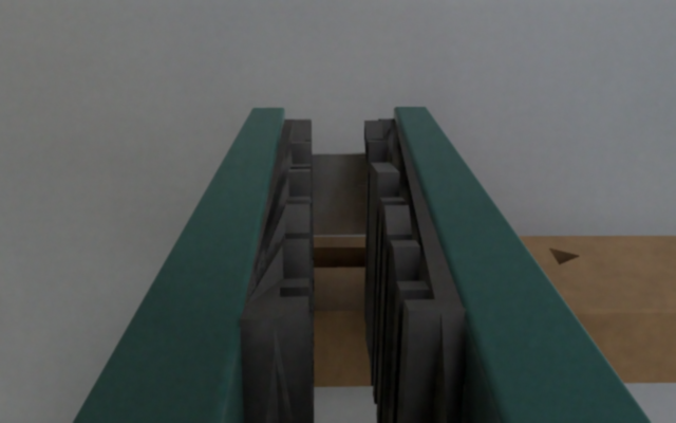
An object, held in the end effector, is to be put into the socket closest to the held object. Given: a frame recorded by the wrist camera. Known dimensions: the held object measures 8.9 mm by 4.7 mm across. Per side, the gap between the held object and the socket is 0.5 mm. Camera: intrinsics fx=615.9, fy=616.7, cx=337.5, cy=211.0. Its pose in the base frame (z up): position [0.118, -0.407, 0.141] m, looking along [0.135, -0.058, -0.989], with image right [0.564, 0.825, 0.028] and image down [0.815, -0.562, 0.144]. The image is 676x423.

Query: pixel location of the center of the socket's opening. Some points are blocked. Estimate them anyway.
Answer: (336, 257)
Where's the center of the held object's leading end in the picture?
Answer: (335, 224)
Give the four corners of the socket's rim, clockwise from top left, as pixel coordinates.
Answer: (304, 247), (366, 247), (369, 267), (303, 267)
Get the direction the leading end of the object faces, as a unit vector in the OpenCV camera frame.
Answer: [0.00, 0.79, 0.61]
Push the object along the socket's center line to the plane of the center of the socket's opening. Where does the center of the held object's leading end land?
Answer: (335, 265)
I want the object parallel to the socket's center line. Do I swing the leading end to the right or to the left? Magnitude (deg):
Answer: 0 degrees
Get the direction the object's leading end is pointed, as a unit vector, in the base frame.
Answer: [0.73, -0.48, -0.49]
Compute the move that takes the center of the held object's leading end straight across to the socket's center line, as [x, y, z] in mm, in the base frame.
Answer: [-0.6, 0.6, -2.1]
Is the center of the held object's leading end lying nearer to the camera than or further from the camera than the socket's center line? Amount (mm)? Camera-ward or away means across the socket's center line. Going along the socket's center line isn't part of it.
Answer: 2.3 mm nearer
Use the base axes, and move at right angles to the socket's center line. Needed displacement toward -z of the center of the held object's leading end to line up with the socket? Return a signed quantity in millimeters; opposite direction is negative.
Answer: 2.1
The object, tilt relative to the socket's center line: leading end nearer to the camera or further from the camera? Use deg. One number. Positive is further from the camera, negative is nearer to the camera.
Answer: 9
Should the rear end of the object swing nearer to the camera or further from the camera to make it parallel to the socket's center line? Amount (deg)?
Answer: 9 degrees further
